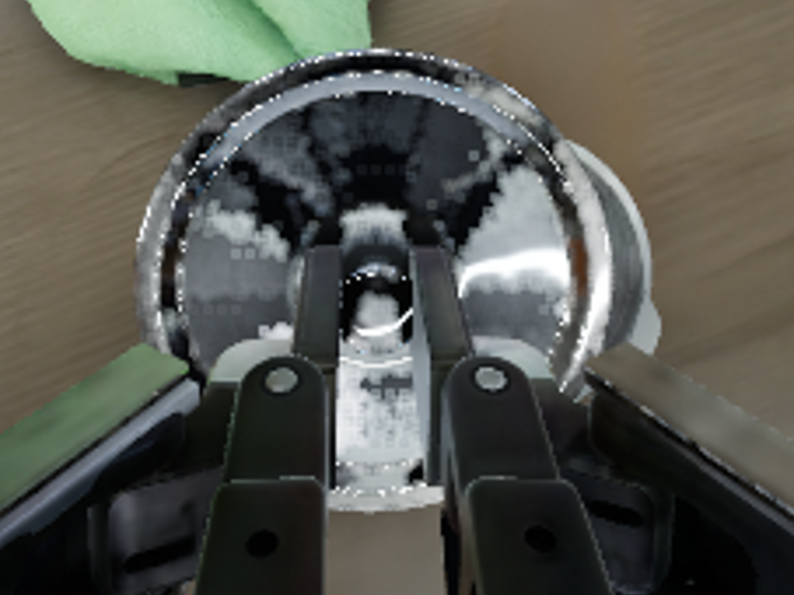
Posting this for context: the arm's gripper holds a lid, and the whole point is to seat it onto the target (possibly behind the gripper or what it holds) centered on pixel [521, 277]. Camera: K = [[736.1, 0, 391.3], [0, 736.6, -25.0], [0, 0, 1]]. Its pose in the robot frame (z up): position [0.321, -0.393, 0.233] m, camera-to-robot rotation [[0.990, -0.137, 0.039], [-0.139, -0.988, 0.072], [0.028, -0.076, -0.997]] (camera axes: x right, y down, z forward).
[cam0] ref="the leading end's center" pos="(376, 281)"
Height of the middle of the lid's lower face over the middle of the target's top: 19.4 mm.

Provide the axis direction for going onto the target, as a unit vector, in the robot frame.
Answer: [0.00, 0.00, -1.00]

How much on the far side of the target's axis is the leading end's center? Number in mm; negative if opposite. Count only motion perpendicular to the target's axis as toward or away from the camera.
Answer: -17

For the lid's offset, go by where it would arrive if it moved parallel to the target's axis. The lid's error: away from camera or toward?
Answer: Toward the camera.

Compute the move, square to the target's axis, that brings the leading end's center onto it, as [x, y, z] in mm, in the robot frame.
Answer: [33.2, -10.7, 0.0]

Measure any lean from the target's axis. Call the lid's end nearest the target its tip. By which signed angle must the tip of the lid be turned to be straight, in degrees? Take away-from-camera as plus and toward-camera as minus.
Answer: +9°

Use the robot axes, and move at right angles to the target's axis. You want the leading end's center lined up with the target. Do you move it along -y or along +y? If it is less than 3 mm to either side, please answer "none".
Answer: -y

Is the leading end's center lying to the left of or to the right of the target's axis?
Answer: Left

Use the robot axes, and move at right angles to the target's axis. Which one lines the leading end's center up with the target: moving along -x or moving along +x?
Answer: +x
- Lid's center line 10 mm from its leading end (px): (376, 306)
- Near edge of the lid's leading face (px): (298, 59)
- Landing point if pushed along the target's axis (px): (375, 253)
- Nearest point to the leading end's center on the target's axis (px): (540, 308)
